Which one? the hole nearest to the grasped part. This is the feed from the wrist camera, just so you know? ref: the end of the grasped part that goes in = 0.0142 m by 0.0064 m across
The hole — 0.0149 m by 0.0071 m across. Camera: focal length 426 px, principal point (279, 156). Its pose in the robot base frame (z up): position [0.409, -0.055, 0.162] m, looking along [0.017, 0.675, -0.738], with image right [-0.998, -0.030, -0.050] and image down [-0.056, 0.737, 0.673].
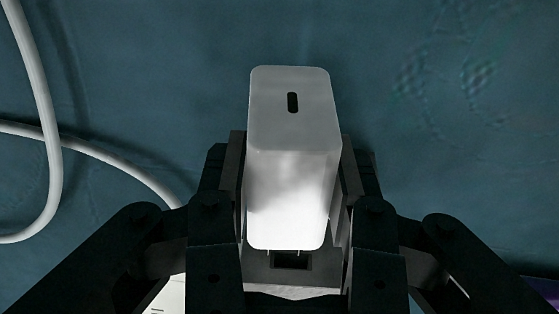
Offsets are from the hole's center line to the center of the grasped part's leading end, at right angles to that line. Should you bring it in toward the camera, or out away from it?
In toward the camera
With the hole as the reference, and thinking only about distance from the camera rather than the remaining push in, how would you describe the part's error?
Further from the camera than the target
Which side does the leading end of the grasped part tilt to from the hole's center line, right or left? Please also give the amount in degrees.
Left, 1°
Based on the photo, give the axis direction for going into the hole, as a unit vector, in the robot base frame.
[0.00, 1.00, 0.00]
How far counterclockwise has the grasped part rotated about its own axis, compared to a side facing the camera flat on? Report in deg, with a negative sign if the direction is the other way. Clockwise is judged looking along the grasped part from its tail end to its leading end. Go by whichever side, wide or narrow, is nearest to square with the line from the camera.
6
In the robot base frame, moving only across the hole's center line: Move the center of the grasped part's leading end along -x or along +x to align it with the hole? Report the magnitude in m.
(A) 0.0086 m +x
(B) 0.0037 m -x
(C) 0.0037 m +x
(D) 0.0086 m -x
B
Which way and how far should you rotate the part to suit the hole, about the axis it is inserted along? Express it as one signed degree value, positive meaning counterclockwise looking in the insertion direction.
-4°
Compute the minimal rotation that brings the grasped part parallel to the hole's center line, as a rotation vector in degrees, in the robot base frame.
[0, 0, 1]
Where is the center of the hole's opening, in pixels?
(291, 261)
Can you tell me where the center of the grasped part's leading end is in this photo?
(282, 250)
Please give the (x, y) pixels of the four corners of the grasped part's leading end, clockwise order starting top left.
(265, 243), (299, 244), (299, 256), (265, 256)
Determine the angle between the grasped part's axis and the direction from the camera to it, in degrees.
35°
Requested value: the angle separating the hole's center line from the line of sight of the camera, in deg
34°
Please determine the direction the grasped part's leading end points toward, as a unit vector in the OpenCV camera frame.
[-0.05, 0.74, 0.67]
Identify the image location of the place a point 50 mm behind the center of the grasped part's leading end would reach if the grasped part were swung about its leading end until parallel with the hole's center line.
(287, 164)
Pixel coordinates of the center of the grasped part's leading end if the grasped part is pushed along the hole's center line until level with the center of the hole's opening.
(282, 252)
